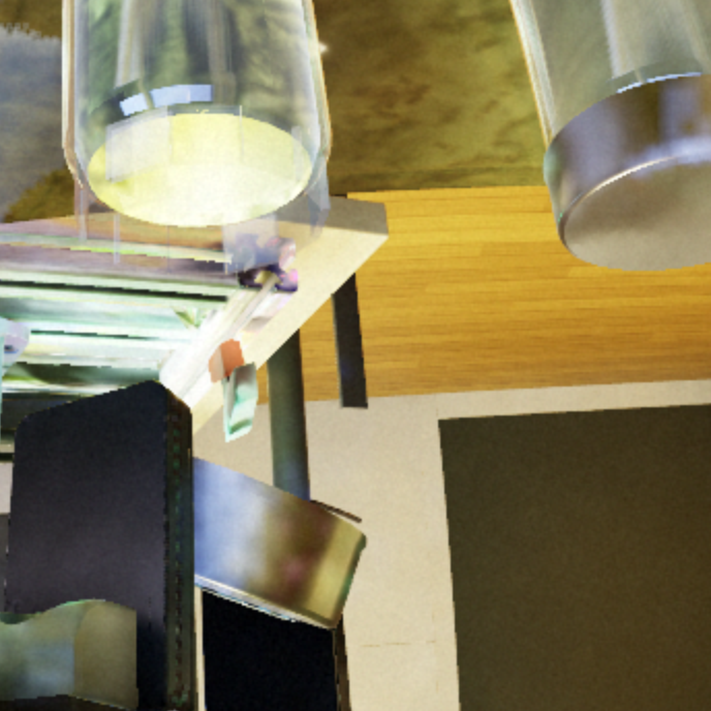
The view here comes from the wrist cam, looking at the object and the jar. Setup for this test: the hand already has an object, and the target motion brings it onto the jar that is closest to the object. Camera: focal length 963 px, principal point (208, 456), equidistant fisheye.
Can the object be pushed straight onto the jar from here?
No. Tilt the object's rear end 22.0° to the right and 4.4° toward the viewer, pivoting on its leading end. Move the object 1.7 mm away from the viewer. Then slide it straight on.
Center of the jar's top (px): (201, 224)
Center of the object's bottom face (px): (212, 487)
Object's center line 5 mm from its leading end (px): (199, 521)
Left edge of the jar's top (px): (73, 230)
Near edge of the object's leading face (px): (205, 460)
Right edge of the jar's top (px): (329, 220)
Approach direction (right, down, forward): [-0.04, -0.97, 0.24]
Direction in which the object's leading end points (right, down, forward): [0.34, -0.93, 0.15]
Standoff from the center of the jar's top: 41.6 mm
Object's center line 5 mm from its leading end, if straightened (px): (213, 523)
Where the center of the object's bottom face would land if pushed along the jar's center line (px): (201, 218)
